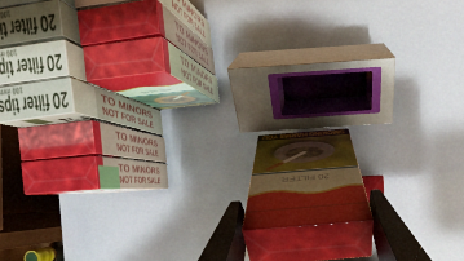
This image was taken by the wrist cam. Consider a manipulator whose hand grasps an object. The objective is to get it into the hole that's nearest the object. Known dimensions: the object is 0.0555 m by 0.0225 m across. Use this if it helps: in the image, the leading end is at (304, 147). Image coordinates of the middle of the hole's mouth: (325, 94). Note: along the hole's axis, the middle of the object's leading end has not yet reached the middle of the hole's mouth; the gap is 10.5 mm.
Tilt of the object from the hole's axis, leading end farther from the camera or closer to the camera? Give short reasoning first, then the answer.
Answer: If it were straight, the object would be seen about 25° from end-on
It's seen about 29° from end-on
Its back end leans 29 - 25 = 4° farther from the camera, so its leading end points closer to the camera
Answer: closer
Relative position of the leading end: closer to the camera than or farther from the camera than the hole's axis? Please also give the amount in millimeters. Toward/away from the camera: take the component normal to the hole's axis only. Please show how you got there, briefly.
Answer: Leading end at (304, 147), hole at (325, 94)
Gap along the axis ≈ 10.5 mm
Pushed straight in, it lands at (305, 140)
Its miss has a component of 46.5 px farther from the camera
Scale that way ≈ 1.53 px/mm
Offset = 46.5 / 1.53 = 30.4 mm
Answer: 30.4 mm farther
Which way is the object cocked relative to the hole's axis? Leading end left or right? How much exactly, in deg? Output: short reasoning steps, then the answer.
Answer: Leading end at (304, 147)
50 mm back along its center line: (307, 194)
If it were straight, that would be at (302, 189)
The difference has a component of 4.5 px right
At about 1.94 px/mm, that's 4.5 / 1.94 = 2.3 mm
Its back end leans asin(2.3 / 50) = 3° that way, so its leading end points left
Answer: 3 degrees left
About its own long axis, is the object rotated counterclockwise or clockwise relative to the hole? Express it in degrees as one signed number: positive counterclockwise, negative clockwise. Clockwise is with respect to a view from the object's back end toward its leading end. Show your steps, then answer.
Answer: Across its leading end, its midline runs from (260, 151) to (348, 144)
Matched to the hole, that would run from (260, 151) to (348, 144)
So it's rolled about 0°
Answer: 0
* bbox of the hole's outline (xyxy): [276, 71, 372, 115]
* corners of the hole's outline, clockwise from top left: (276, 77), (372, 71), (371, 110), (281, 115)
